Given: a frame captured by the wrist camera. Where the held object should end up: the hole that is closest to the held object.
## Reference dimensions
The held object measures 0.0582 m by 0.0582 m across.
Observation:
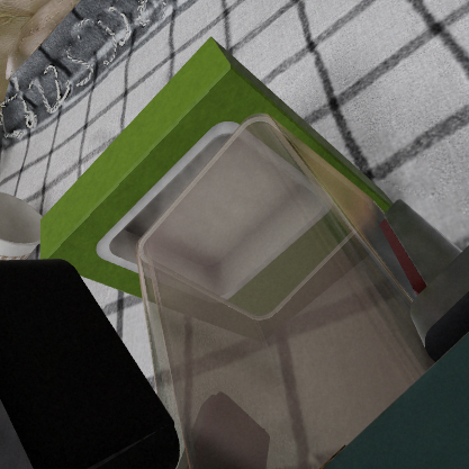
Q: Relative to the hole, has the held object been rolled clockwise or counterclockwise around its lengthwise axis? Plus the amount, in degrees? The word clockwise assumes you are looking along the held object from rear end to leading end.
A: 2° counterclockwise
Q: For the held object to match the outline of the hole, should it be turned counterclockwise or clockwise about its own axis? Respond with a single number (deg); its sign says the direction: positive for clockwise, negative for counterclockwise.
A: 2
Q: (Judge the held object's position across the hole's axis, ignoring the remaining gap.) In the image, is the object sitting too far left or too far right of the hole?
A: Right
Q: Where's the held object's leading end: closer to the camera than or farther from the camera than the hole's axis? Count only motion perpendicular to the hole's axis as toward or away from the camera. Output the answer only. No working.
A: Closer
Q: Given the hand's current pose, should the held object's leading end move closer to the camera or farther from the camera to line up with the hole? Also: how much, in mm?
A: 11.0 mm farther
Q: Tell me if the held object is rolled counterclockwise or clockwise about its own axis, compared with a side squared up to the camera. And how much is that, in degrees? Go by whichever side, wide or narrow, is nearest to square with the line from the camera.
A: 25° counterclockwise
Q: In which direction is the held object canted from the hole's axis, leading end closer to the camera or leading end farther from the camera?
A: Farther
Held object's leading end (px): (260, 228)
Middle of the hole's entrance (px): (222, 225)
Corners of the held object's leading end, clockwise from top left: (256, 104), (381, 206), (263, 325), (126, 252)
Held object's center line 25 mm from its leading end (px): (286, 280)
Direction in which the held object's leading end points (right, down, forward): [-0.23, -0.44, 0.87]
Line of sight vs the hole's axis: 47°
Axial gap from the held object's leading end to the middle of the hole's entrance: 17.9 mm
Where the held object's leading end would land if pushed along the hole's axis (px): (242, 192)
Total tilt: 11°
